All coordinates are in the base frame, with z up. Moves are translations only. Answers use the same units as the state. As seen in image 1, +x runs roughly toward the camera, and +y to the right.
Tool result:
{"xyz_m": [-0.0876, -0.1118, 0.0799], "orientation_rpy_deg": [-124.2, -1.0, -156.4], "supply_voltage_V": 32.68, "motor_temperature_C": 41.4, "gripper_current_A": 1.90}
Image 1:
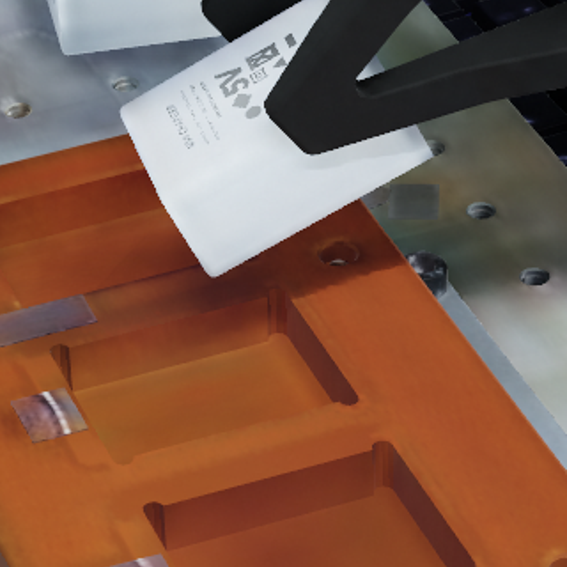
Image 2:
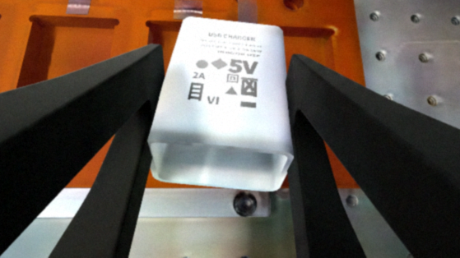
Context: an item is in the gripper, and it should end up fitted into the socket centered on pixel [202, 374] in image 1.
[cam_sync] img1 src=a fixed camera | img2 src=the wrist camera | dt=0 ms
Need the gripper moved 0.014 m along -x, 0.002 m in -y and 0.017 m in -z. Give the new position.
[-0.1016, -0.1138, 0.0629]
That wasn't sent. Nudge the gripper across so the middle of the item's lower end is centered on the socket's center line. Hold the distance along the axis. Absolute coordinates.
[-0.0617, -0.1283, 0.0799]
